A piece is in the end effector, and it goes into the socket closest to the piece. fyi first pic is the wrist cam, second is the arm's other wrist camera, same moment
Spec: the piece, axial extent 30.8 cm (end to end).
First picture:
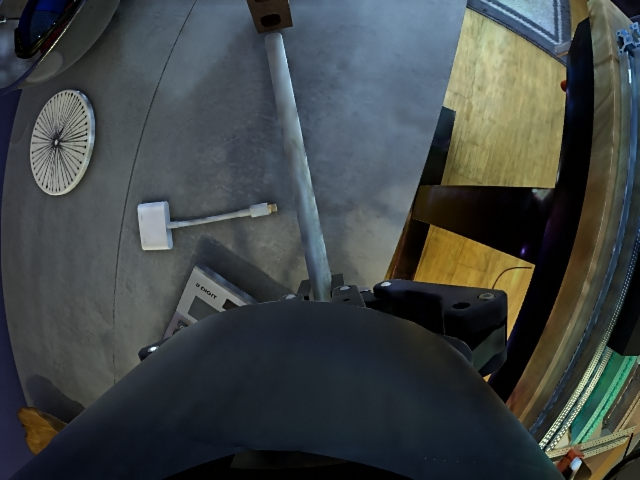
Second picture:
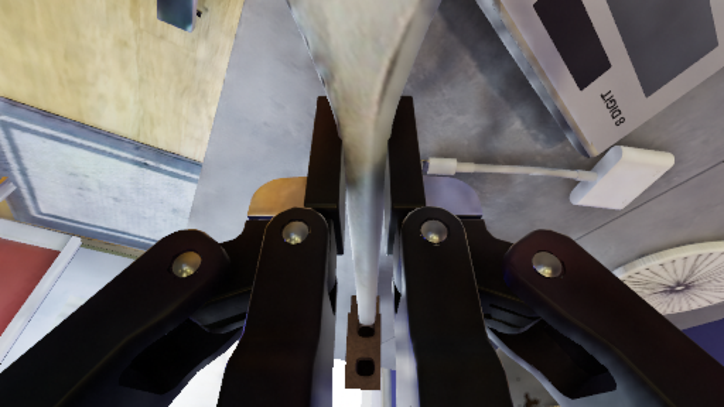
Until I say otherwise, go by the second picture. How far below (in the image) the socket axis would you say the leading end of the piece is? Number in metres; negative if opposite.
-0.0053
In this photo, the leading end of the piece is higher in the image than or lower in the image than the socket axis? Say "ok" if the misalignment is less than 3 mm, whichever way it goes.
Higher
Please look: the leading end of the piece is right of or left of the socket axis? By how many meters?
Right, 0.0008 m
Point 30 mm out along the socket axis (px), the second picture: (365, 321)
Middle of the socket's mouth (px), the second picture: (366, 328)
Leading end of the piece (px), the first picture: (272, 36)
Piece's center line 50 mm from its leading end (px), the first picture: (285, 101)
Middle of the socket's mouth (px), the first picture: (270, 20)
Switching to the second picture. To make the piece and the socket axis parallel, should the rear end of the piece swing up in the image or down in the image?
Down
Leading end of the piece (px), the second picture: (367, 318)
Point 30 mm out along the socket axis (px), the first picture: (276, 53)
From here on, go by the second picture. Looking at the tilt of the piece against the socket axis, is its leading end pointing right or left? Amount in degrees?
0°
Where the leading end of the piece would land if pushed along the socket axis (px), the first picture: (271, 25)
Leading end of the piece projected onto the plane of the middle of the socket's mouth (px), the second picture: (367, 320)
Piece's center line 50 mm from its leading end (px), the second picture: (366, 293)
